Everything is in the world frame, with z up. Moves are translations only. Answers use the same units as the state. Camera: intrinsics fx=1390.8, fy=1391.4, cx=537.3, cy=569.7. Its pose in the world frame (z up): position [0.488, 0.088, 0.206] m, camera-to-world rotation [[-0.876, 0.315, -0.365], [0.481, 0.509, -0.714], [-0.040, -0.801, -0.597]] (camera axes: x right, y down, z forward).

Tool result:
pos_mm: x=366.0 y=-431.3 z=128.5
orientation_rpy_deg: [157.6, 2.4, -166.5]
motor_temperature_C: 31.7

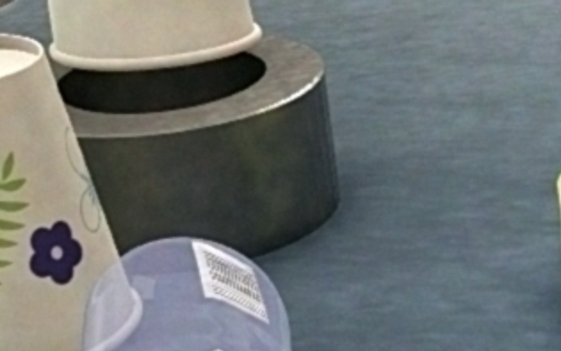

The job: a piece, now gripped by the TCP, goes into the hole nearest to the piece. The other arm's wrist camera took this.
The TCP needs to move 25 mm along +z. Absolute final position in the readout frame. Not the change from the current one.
x=366.0 y=-431.3 z=153.5
